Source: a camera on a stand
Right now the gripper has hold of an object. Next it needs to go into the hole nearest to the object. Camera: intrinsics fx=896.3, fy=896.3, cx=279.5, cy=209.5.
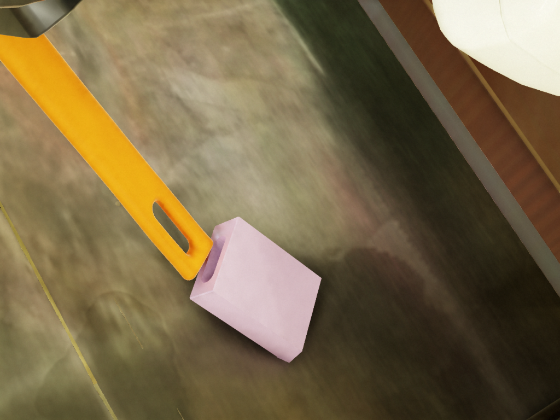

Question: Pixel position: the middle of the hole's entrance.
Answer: (213, 259)
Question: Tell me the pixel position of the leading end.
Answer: (201, 263)
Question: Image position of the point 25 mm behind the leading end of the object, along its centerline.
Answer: (165, 218)
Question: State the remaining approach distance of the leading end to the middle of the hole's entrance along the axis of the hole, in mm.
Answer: 3 mm
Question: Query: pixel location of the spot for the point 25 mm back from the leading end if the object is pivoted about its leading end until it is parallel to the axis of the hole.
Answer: (153, 229)
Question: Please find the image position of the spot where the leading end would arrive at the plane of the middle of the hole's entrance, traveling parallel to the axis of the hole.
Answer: (206, 266)
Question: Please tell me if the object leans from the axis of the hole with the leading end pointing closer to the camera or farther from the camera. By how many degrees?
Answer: 3° farther
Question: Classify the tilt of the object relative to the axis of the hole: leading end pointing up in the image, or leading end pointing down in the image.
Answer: Down
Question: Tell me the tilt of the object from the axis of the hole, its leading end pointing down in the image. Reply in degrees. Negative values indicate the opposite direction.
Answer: 14
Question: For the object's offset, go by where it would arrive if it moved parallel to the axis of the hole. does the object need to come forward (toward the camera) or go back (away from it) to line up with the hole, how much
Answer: forward, 1 mm
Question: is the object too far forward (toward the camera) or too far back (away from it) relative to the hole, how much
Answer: too far back, 1 mm
